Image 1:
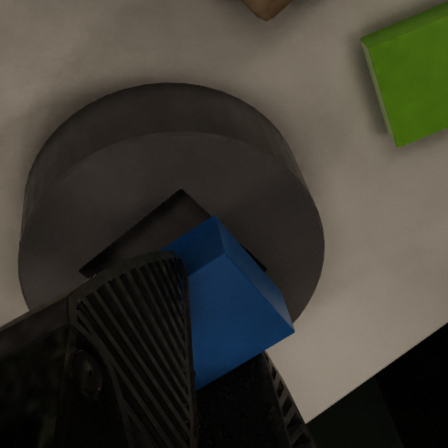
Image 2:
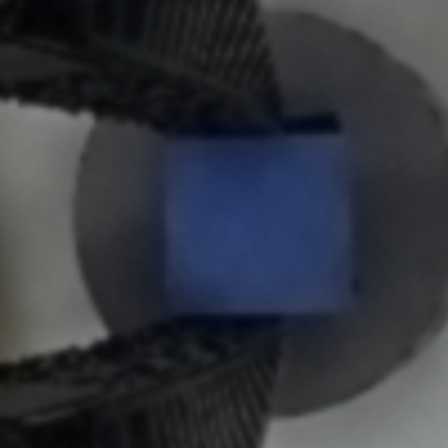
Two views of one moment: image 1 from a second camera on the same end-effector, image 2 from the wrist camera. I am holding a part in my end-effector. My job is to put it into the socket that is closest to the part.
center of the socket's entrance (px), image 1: (174, 270)
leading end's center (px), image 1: (197, 287)
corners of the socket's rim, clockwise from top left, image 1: (77, 270), (181, 188), (268, 269), (168, 342)
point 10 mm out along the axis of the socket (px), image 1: (179, 301)
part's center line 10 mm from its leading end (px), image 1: (205, 321)
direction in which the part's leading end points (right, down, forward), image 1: [-0.13, -0.57, 0.81]
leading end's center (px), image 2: (270, 224)
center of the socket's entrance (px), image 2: (259, 214)
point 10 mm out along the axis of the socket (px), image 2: (241, 213)
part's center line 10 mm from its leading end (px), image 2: (252, 225)
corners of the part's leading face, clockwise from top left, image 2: (190, 144), (350, 138), (353, 307), (194, 310)
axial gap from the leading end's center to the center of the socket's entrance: 6.8 mm
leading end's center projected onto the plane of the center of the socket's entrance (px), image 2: (282, 225)
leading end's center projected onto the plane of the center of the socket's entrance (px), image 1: (193, 266)

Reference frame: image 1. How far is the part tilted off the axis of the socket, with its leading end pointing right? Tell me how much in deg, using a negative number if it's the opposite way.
-0.6

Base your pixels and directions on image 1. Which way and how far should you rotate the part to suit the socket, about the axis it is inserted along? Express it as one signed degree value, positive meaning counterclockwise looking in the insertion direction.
+5.5°

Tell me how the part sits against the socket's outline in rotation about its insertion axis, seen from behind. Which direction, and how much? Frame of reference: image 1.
Clockwise, 5.5 degrees

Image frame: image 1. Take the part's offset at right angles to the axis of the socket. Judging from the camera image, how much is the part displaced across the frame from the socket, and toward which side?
3.9 mm toward the right

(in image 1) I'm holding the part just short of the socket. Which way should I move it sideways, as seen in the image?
Left.
